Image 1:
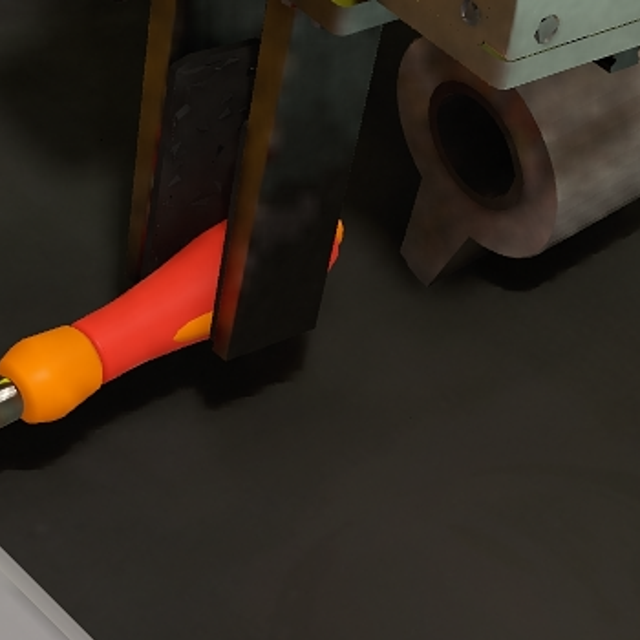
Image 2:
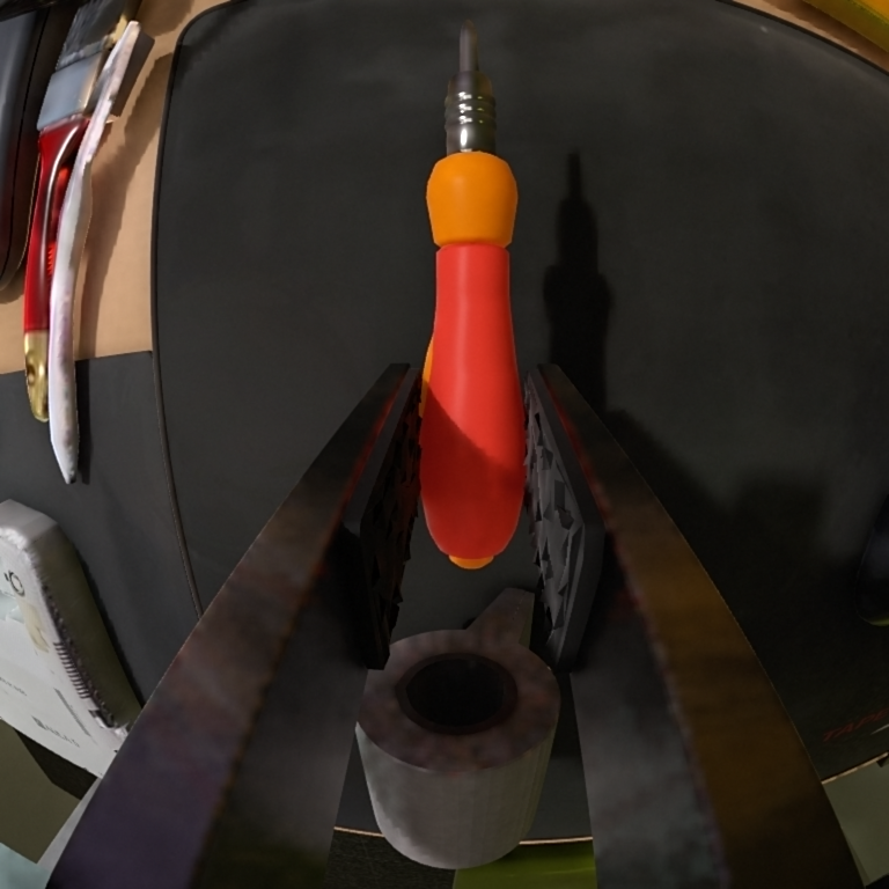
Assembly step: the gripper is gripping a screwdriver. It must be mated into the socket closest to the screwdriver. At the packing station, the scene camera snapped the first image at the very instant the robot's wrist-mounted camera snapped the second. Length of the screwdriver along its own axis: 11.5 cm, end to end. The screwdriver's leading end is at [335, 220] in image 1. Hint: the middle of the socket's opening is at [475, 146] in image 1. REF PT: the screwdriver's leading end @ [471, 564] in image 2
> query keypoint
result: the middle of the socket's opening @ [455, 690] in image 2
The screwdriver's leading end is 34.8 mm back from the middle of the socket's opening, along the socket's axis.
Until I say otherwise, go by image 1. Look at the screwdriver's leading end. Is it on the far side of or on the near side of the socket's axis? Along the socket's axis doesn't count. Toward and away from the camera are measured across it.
far side
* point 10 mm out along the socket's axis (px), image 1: [438, 166]
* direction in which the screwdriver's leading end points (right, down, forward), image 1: [0.76, -0.44, 0.48]
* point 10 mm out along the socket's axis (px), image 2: [455, 660]
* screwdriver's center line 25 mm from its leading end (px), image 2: [472, 448]
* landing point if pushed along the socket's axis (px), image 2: [468, 682]
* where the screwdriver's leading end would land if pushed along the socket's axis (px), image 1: [465, 150]
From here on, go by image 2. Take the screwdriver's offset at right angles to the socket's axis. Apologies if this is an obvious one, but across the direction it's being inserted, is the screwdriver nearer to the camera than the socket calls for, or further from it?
further
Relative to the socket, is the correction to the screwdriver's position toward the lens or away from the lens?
Toward the lens
